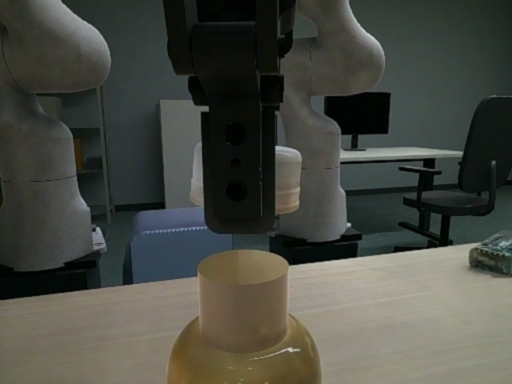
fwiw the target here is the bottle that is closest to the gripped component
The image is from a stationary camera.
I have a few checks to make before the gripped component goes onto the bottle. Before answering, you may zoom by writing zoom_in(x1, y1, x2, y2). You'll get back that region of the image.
zoom_in(160, 140, 340, 320)
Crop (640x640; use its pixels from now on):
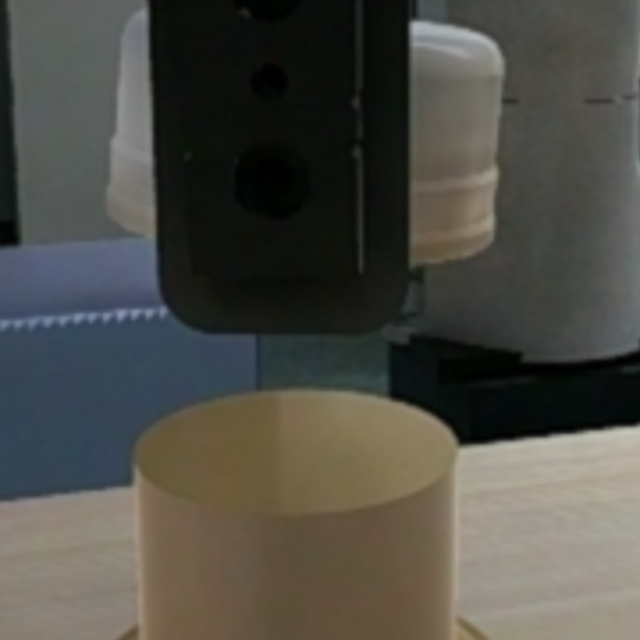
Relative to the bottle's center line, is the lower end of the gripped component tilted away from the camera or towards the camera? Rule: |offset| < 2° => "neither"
neither
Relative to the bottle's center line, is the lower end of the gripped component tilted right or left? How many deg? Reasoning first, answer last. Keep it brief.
Lower end at (300, 218)
10 mm back along its center line: (308, 126)
If it were straight, that would be at (299, 126)
The difference has a component of 8.5 px right
At about 9.5 px/mm, that's 8.5 / 9.5 = 0.9 mm
Its top leans asin(0.9 / 10) = 5° that way, so its lower end points left
Final answer: Left, 5°
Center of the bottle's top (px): (296, 444)
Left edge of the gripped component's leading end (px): (107, 204)
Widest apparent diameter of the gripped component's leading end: 389 px
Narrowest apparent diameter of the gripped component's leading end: 81 px
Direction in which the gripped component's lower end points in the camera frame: [-0.08, 0.98, 0.18]
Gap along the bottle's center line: 24.8 mm
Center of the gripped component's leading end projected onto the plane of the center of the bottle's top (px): (303, 438)
